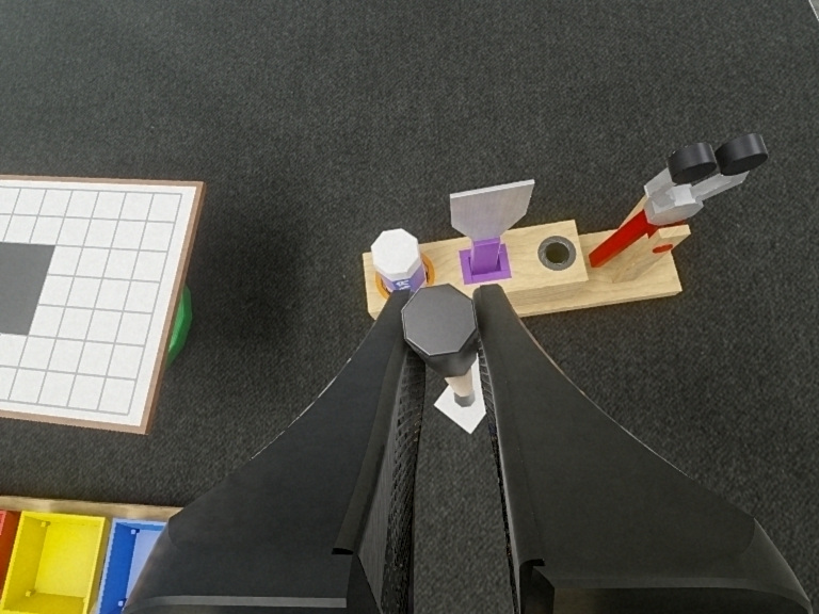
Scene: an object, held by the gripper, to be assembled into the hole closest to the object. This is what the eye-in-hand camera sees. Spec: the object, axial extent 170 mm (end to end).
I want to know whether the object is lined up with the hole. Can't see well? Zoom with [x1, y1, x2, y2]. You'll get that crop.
[400, 330, 510, 440]
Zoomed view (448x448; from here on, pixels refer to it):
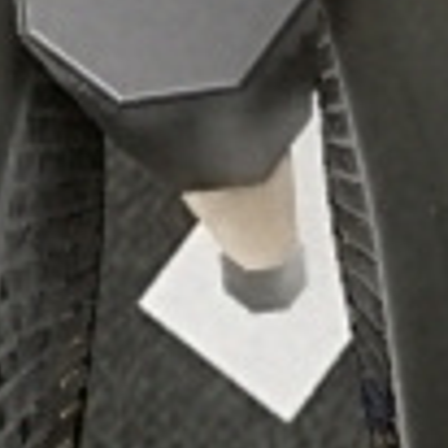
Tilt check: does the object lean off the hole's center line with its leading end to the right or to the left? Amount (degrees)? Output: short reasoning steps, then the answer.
Leading end at (258, 230)
50 mm back along its center line: (246, 196)
If it were straight, that would be at (257, 194)
The difference has a component of 10.7 px to the left
At about 9.5 px/mm, that's 10.7 / 9.5 = 1.1 mm
Its upper end leans asin(1.1 / 50) = 1° that way, so its leading end points to the right
So: 1 degree right
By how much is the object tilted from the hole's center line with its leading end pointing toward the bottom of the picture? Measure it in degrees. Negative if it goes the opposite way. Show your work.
Leading end at (258, 230)
50 mm back along its center line: (246, 196)
If it were straight, that would be at (257, 194)
The difference has a component of 2.5 px toward the bottom of the picture
At about 9.52 px/mm, that's 2.5 / 9.52 = 0.3 mm
Its upper end leans asin(0.3 / 50) = 0° that way
So: 0
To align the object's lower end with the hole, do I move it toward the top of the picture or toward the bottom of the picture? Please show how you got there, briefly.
Leading end at (258, 230), hole at (264, 268)
Gap along the axis ≈ 27.0 mm
Pushed straight in, it lands at (259, 244)
Its miss has a component of 24.2 px toward the top of the picture
Scale that way ≈ 6.97 px/mm
Offset = 24.2 / 6.97 = 3.5 mm
So: Down
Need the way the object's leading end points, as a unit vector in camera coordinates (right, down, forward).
[0.14, 0.24, 0.96]
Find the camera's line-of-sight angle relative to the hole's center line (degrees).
3
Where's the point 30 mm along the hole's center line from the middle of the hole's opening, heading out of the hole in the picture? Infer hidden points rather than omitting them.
(264, 255)
